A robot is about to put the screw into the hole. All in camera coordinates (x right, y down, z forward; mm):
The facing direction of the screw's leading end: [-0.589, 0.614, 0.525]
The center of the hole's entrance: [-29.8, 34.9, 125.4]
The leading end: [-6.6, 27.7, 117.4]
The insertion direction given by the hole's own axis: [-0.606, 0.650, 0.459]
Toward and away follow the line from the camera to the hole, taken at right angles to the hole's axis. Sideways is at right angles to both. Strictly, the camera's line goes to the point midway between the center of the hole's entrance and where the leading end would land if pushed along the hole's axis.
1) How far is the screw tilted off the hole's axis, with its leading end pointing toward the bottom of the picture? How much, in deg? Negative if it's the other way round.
-1
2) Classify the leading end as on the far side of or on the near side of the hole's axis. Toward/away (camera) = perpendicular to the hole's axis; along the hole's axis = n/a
far side
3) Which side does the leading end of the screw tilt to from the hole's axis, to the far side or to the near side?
far side
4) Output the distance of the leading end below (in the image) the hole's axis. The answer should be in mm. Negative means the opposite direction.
12
